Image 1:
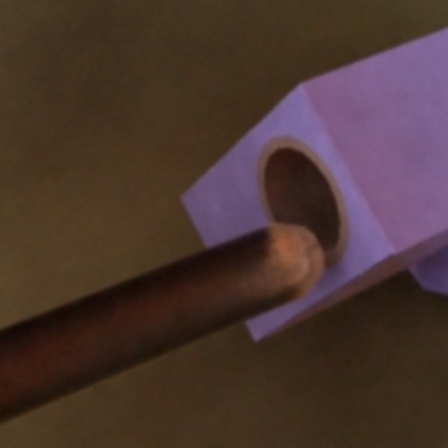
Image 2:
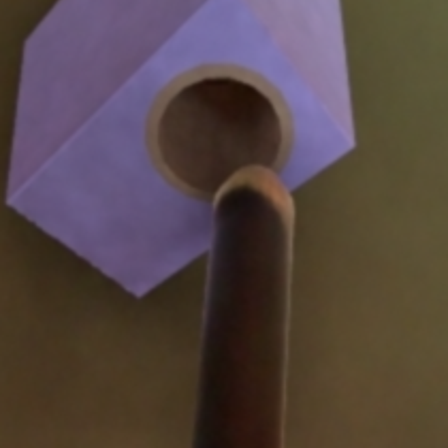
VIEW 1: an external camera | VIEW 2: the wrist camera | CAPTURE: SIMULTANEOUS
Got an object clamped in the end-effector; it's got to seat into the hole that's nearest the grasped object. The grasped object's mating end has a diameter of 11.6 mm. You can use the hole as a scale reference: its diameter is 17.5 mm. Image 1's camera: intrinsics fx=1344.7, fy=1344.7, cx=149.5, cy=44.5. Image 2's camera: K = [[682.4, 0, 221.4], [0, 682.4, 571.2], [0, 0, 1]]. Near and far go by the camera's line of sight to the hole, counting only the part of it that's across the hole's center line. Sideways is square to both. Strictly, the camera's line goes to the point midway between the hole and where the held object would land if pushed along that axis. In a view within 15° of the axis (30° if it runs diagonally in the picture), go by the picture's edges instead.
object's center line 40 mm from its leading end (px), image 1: (67, 349)
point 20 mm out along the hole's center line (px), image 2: (221, 251)
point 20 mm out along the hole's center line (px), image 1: (194, 248)
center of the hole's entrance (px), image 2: (219, 140)
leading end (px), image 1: (308, 251)
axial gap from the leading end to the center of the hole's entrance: 3.3 mm
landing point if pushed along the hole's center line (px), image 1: (325, 243)
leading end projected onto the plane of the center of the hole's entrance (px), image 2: (254, 171)
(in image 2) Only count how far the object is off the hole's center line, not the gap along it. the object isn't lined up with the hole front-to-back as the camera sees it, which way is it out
back, away from the camera
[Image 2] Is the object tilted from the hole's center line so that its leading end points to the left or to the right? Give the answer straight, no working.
right
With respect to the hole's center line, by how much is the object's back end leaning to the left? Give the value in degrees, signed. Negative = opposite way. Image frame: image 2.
5
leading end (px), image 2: (254, 188)
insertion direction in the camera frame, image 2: [-0.01, -0.94, 0.33]
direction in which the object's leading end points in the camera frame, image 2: [0.07, -0.94, 0.32]
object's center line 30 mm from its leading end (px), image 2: (242, 361)
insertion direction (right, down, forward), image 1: [0.82, -0.27, 0.51]
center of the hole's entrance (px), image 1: (300, 202)
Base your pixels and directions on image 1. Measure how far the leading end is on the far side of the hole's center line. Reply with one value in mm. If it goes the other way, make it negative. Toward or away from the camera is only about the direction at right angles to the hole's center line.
-1.4
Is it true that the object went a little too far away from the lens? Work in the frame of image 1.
No
